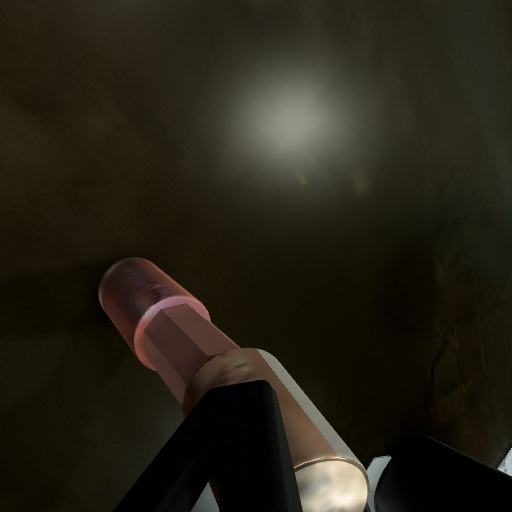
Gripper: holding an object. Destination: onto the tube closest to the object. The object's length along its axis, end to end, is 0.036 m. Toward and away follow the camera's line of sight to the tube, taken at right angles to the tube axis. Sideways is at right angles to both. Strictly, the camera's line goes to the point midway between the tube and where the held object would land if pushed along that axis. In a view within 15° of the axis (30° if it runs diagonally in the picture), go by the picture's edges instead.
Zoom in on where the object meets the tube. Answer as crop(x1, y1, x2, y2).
crop(150, 270, 320, 440)
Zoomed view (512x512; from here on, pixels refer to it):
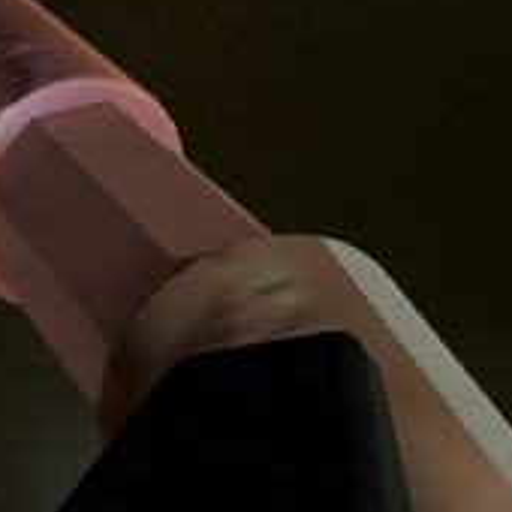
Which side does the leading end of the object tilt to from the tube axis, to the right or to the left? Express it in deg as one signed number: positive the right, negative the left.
8.8
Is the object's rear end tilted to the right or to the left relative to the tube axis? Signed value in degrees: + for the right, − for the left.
-8.8
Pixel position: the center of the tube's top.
(223, 354)
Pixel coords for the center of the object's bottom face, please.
(255, 375)
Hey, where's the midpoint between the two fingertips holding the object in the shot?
(396, 461)
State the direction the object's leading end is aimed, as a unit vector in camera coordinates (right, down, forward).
[-0.39, -0.34, 0.86]
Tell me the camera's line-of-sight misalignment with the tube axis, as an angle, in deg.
41.9
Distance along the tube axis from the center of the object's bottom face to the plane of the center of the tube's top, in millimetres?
4 mm
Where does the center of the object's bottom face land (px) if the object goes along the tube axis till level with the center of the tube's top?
(230, 348)
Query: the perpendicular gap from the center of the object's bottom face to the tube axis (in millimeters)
1
